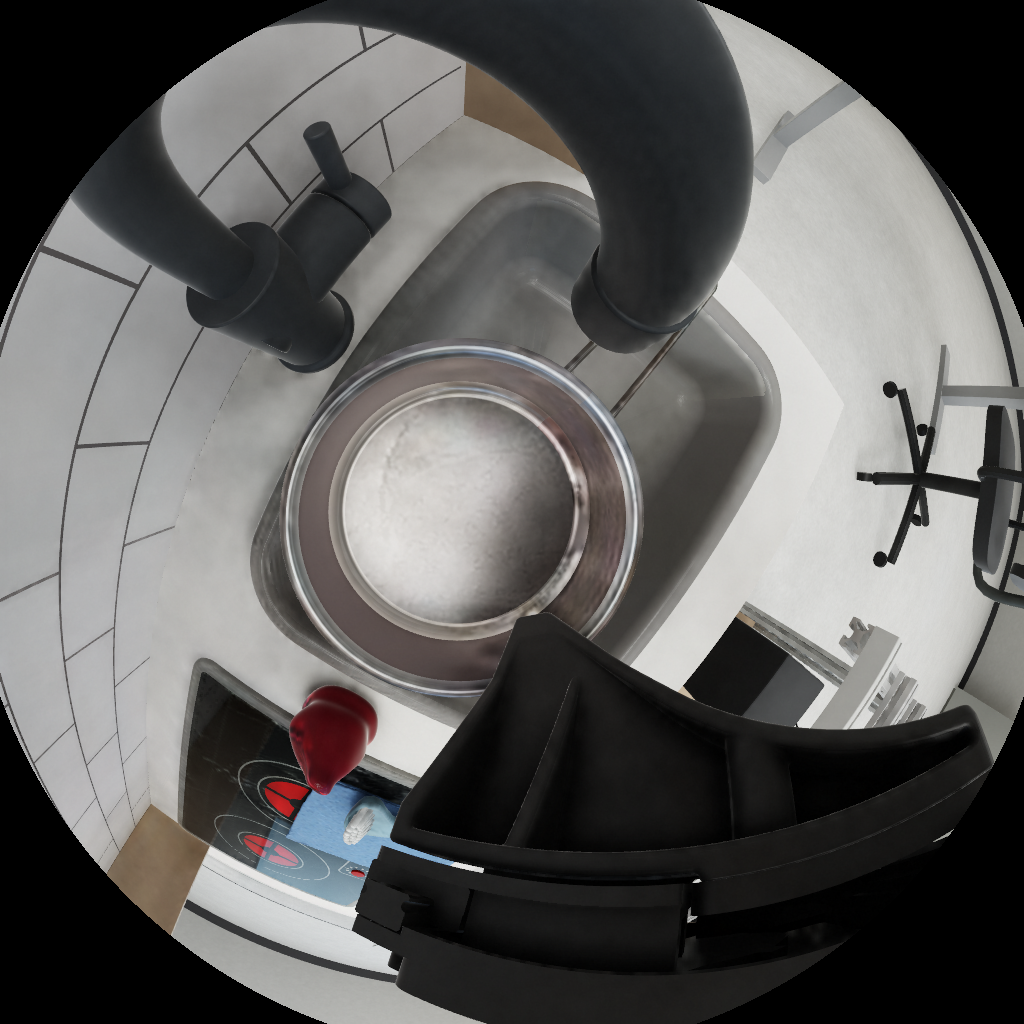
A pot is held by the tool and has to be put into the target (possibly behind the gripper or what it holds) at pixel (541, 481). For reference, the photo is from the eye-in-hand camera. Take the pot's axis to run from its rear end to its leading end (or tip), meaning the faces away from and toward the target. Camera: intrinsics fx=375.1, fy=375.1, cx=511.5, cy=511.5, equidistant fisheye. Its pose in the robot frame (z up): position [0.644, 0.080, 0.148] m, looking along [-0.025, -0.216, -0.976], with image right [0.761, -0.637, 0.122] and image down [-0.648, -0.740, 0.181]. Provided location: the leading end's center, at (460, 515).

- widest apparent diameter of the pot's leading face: 246 px
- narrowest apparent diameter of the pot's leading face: 242 px

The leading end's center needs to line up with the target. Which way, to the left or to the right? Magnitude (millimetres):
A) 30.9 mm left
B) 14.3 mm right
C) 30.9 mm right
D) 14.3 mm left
C

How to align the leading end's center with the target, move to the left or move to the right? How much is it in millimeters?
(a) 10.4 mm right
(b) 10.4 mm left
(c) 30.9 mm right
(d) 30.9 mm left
c
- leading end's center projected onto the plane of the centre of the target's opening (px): (461, 506)

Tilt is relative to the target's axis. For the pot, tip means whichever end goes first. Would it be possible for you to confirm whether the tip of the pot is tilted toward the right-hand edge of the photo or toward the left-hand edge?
It is tilted toward the left-hand edge.

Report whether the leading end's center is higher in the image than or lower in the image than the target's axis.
lower

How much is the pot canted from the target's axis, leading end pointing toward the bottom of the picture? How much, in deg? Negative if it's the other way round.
1

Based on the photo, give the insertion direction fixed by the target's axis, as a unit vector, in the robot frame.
[0.00, 0.00, -1.00]
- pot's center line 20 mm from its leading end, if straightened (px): (460, 529)

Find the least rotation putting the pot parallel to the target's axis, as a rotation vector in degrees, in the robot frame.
[-2, -4, 0]
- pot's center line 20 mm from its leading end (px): (465, 528)

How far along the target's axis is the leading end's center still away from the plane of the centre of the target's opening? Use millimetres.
Hard to tell from nearly end-on: roughly 11 to 27 mm. A look from the side would help.
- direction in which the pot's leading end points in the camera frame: [-0.19, -0.16, 0.97]

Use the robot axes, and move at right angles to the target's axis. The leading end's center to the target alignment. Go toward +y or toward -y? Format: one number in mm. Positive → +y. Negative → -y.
-13.0

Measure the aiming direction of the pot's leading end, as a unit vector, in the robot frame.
[-0.07, 0.04, -1.00]
